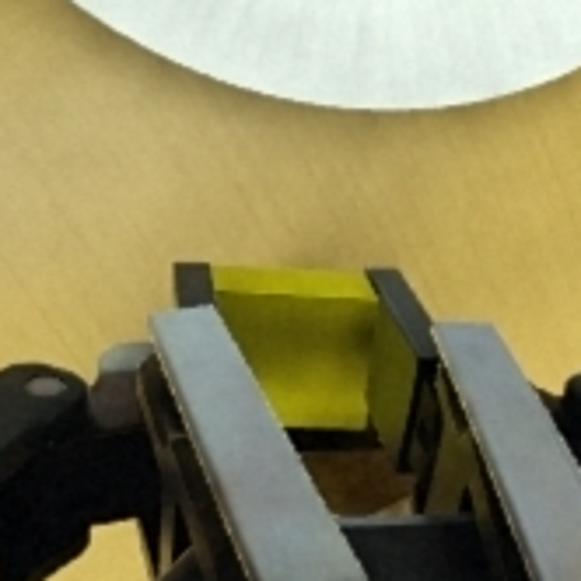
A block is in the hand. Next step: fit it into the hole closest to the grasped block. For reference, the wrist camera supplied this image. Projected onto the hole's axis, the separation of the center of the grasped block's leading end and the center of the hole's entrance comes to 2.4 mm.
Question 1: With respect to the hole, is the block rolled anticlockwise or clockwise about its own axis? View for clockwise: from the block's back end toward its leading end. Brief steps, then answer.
Across its leading end, its midline runs from (196, 406) to (361, 414)
Matched to the hole, that would run from (196, 410) to (360, 409)
So it's rolled about 6° clockwise
So: clockwise

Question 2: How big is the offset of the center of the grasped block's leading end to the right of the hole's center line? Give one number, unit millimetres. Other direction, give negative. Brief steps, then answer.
Leading end at (279, 410), hole at (327, 430)
Gap along the axis ≈ 2.4 mm
Pushed straight in, it lands at (278, 421)
Its miss has a component of 49.1 px to the left
Scale that way ≈ 5.19 px/mm
Offset = 49.1 / 5.19 = 9.5 mm
So: -9.5

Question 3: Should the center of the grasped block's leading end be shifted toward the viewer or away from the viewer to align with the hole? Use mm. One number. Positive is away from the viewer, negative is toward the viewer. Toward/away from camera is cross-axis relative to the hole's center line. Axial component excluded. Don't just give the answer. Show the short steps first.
Leading end at (279, 410), hole at (327, 430)
Gap along the axis ≈ 2.4 mm
Pushed straight in, it lands at (278, 421)
Its miss has a component of 3.4 px away from the viewer
Scale that way ≈ 2.8 px/mm
Offset = 3.4 / 2.8 = 1.2 mm
So: -1.2
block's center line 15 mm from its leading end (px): (287, 340)
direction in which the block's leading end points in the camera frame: [-0.02, 0.92, 0.39]
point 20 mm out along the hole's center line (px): (339, 337)
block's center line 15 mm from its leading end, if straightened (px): (287, 341)
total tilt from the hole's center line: 1°
